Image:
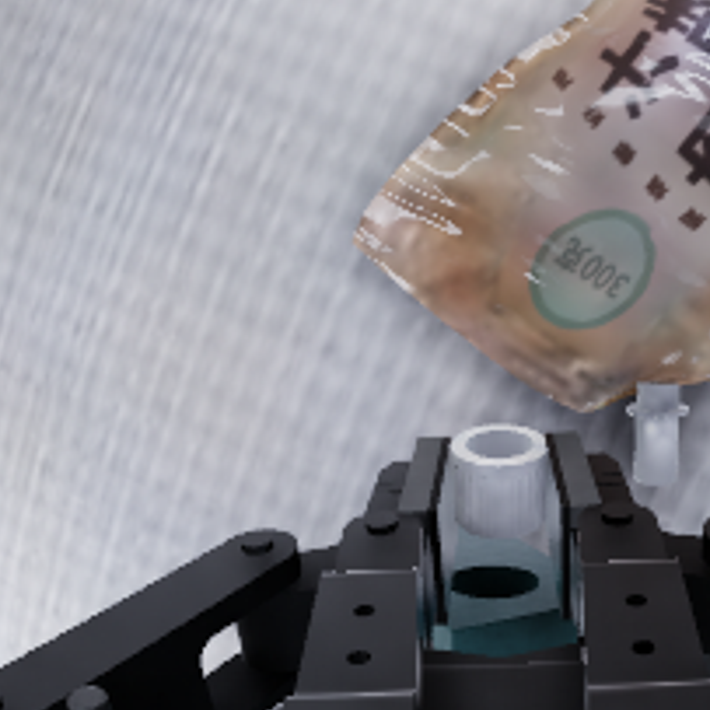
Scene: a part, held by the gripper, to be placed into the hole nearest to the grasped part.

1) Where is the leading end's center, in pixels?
[500, 517]

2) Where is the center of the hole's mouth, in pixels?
[492, 581]

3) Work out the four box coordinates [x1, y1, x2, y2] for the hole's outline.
[444, 565, 539, 598]

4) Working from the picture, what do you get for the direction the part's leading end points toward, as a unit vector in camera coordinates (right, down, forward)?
[0.01, 0.96, 0.29]

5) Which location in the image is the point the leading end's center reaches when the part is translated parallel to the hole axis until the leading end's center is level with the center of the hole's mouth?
[500, 582]

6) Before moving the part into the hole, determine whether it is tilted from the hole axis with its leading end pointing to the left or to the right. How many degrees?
1° right

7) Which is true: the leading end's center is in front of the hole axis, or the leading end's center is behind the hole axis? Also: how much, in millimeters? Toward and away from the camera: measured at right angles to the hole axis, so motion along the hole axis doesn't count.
1 mm in front

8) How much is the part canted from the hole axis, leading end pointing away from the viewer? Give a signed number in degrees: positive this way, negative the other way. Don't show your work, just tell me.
14

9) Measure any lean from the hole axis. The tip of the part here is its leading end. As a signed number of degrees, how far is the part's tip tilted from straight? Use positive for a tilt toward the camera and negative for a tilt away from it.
-14°
